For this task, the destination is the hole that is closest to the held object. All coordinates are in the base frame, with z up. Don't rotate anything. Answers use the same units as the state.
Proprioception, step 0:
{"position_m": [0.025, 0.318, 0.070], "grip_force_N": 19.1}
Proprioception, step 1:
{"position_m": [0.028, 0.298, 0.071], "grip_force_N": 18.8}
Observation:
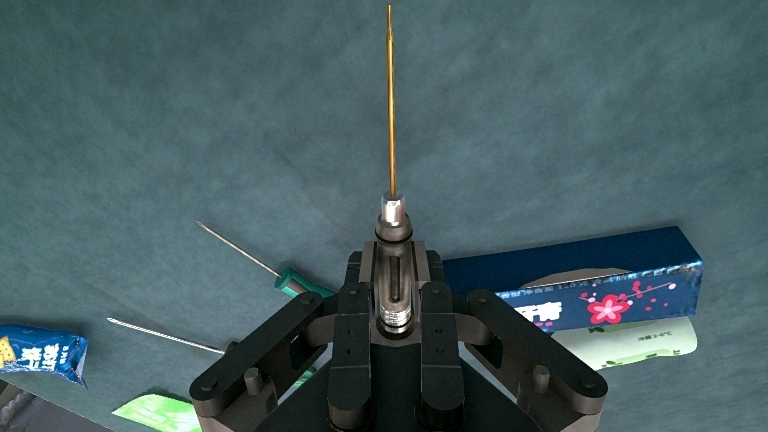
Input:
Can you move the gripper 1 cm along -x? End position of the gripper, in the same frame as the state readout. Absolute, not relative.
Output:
[0.018, 0.298, 0.071]
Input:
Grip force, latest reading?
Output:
18.8 N
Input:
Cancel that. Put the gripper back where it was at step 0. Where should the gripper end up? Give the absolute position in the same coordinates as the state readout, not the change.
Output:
[0.025, 0.318, 0.070]
